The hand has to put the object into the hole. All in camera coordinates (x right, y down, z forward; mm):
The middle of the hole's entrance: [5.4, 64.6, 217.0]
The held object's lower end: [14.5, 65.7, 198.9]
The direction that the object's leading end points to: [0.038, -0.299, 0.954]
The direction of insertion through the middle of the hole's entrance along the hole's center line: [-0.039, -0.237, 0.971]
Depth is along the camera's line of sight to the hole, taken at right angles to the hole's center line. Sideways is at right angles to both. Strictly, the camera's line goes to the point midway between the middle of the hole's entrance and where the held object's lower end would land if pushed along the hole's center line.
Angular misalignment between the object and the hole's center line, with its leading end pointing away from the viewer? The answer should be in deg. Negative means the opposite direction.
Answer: -3
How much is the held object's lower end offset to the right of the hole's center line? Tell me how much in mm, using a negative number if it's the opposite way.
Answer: 9
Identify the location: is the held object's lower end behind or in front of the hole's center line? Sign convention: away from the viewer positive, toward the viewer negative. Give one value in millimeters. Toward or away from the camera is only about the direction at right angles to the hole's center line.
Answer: -2
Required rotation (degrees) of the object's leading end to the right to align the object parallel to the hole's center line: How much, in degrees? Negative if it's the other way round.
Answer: -5
